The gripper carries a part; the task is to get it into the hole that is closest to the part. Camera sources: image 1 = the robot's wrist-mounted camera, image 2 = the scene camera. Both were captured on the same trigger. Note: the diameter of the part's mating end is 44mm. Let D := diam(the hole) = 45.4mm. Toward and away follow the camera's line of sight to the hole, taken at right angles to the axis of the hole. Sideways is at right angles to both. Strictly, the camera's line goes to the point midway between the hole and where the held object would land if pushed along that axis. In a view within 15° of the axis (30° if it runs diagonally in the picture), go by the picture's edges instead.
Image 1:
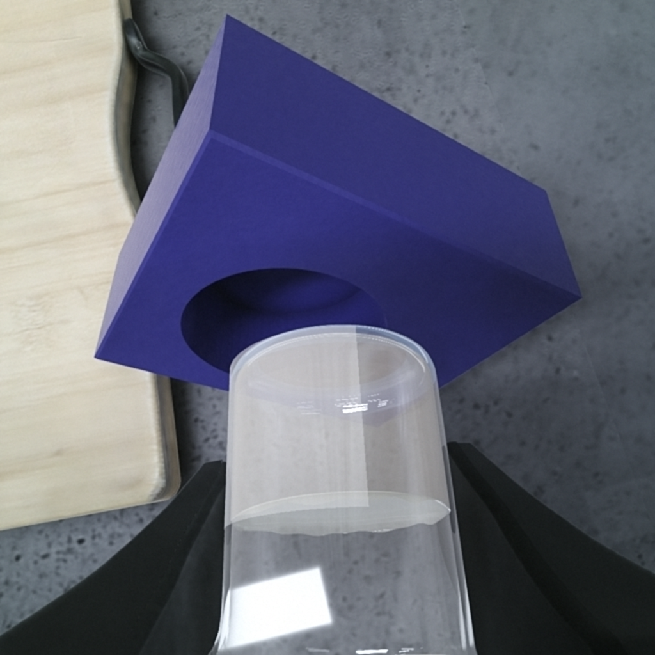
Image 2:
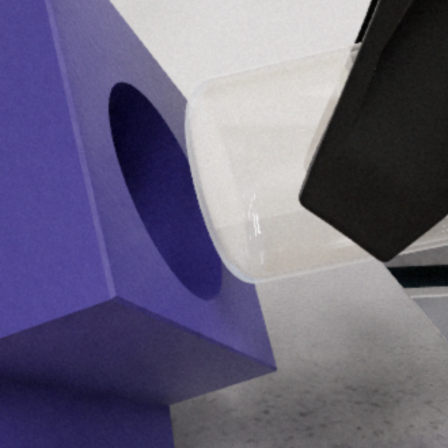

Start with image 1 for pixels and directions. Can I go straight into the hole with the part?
Not yet. Tilt the part's back end 7° toward the viewer, pivoting on its leading end. Move the part 10 mm to the left and 2 mm toward the viewer. Then slide it straight in.
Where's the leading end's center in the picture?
(332, 360)
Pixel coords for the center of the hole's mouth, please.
(285, 334)
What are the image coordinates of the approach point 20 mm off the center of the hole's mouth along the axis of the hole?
(283, 416)
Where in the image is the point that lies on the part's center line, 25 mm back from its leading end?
(338, 475)
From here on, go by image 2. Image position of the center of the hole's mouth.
(173, 196)
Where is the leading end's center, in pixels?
(213, 190)
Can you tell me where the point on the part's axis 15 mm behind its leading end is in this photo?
(279, 176)
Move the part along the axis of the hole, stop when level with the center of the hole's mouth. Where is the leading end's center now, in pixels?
(189, 199)
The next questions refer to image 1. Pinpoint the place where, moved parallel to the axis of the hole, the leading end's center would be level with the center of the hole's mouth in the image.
(331, 338)
